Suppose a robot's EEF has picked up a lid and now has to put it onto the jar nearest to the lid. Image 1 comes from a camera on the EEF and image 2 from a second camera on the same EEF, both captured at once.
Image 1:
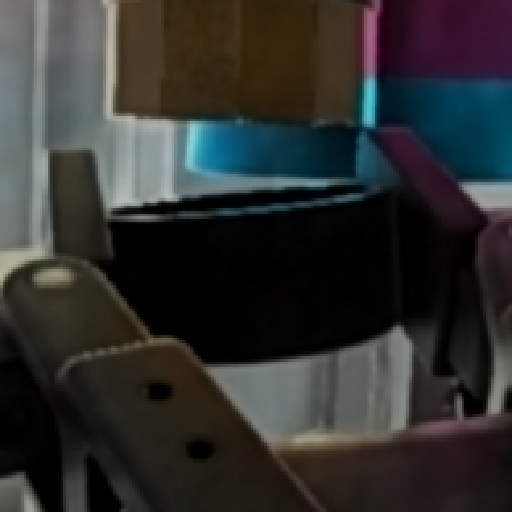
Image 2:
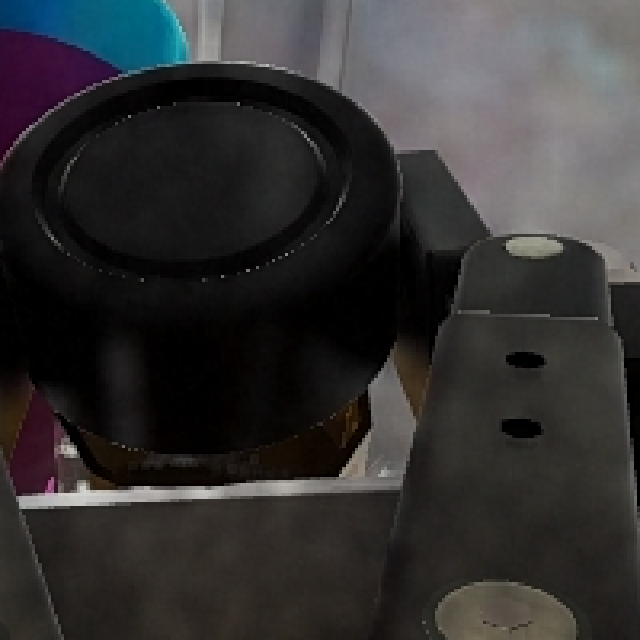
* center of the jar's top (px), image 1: [240, 122]
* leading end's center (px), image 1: [241, 200]
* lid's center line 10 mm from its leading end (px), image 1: [247, 269]
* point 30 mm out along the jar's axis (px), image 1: [231, 334]
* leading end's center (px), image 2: [207, 306]
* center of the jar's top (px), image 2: [211, 385]
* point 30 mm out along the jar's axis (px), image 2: [223, 185]
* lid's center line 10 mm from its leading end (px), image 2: [199, 241]
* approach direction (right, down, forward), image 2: [-0.02, 0.79, 0.61]
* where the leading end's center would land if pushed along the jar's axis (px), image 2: [203, 373]
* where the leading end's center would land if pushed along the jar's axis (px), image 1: [244, 122]
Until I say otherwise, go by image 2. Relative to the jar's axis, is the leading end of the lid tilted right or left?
right
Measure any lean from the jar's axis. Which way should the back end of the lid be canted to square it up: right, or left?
It should be canted right.
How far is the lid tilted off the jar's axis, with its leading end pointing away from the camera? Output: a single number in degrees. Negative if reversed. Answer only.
2
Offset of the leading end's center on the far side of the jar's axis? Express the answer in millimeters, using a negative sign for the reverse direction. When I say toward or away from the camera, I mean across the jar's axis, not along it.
1.9
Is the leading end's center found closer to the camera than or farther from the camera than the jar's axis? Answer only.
farther
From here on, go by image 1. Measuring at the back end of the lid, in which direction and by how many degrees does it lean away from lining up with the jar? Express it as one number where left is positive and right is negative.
-7°
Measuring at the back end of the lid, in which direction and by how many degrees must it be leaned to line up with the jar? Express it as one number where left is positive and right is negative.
+7°
